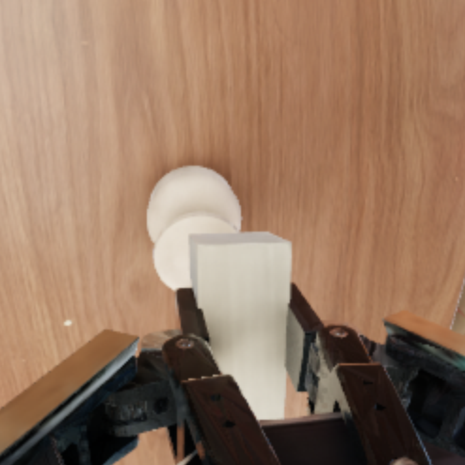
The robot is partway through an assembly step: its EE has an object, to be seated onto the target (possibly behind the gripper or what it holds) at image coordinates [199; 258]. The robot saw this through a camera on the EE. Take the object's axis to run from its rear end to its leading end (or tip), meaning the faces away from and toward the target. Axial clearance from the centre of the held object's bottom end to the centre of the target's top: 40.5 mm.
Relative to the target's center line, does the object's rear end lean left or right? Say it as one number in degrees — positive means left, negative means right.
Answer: -5
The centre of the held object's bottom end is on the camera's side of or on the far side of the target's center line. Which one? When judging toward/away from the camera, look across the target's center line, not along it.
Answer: Far side
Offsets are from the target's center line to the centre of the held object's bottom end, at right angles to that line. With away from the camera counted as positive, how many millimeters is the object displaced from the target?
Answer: 3 mm
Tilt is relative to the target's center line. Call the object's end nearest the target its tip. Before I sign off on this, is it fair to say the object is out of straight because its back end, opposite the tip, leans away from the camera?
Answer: No
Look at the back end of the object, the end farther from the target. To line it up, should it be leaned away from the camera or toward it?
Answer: Away
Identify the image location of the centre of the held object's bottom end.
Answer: (229, 314)
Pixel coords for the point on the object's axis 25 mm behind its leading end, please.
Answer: (241, 336)
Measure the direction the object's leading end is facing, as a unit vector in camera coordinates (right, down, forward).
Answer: [0.01, -0.10, 0.99]
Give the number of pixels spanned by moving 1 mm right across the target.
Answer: 2.3
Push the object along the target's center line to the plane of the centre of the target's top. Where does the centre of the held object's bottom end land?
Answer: (218, 260)
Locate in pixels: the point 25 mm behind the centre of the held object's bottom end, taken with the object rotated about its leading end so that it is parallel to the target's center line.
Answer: (238, 358)
